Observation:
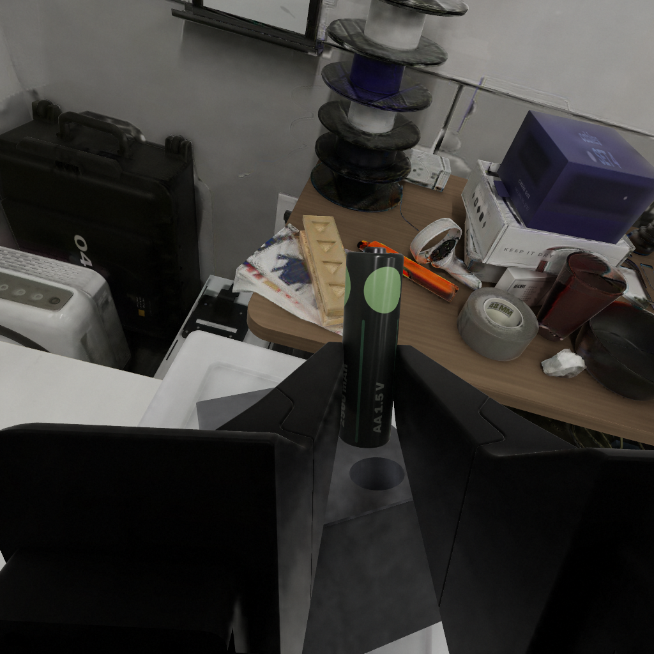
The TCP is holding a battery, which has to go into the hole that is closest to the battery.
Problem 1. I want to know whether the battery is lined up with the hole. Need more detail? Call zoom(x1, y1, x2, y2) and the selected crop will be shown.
zoom(210, 200, 580, 570)
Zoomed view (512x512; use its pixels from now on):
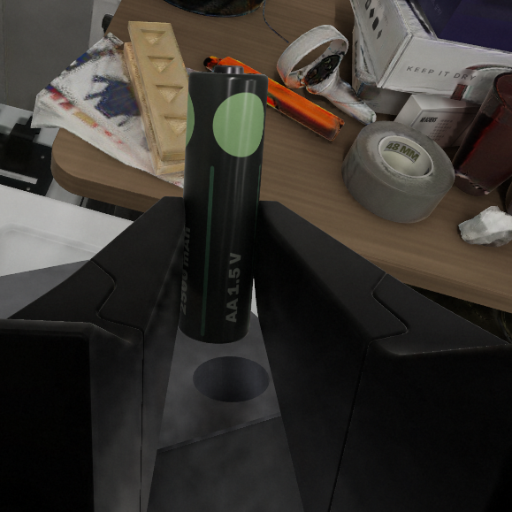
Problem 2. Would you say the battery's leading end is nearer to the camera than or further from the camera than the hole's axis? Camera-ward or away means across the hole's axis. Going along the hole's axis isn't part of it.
Further
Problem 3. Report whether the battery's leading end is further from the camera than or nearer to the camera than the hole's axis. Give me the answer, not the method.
Further
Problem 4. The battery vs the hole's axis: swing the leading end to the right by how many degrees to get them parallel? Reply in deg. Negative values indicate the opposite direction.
5
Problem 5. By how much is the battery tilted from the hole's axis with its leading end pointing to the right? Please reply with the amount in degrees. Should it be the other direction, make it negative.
-5
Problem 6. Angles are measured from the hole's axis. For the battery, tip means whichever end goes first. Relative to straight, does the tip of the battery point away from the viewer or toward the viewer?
toward
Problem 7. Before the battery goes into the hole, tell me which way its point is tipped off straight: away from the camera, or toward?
Toward
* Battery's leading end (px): (212, 328)
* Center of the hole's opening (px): (230, 377)
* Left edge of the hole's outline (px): (192, 377)
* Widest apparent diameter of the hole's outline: 77 px
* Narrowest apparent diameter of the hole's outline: 46 px
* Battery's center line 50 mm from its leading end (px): (228, 69)
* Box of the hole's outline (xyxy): [192, 356, 269, 402]
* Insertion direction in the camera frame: [0.05, 0.96, 0.26]
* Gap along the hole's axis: 9.8 mm
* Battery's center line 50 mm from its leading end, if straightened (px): (203, 70)
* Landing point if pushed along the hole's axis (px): (214, 372)
